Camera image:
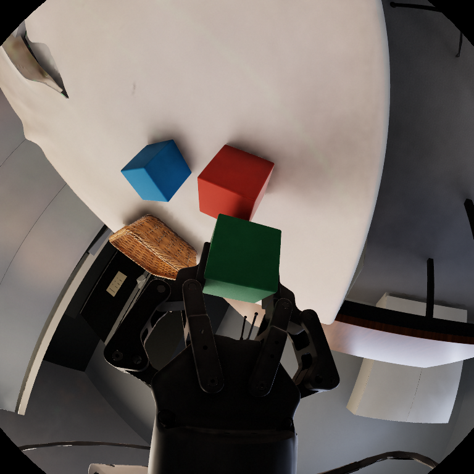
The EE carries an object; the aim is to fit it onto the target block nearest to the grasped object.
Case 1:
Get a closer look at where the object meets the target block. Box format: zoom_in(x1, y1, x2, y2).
zoom_in(180, 110, 390, 320)
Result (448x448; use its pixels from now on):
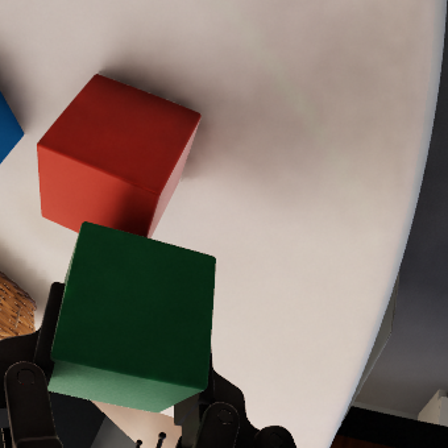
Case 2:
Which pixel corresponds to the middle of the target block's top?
(91, 207)
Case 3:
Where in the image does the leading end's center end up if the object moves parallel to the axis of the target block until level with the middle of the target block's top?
(145, 245)
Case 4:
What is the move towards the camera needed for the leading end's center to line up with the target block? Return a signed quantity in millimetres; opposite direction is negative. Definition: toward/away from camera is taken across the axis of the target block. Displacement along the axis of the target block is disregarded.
5
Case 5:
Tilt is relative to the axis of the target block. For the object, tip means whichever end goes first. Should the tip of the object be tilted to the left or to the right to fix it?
The tip should be tilted to the right.
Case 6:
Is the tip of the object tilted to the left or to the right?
The tip is tilted to the left.
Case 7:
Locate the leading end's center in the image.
(134, 268)
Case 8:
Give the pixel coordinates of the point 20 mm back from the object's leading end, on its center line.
(126, 314)
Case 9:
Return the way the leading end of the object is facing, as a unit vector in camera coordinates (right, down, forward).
[0.15, -0.86, 0.48]
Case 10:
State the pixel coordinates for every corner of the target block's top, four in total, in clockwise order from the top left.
(34, 143), (159, 195), (139, 262), (40, 217)
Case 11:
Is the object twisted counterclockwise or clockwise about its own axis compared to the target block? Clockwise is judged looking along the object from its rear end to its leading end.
clockwise
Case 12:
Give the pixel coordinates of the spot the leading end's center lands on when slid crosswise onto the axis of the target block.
(77, 230)
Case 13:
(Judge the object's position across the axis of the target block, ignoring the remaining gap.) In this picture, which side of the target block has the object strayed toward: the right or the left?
It has strayed toward the right.
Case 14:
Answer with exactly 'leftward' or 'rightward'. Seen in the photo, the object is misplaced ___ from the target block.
rightward
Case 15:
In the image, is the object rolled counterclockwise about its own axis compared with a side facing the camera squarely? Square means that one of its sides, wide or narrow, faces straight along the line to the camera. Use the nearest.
no
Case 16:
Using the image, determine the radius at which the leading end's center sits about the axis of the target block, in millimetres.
27
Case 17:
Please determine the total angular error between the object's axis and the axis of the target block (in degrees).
16
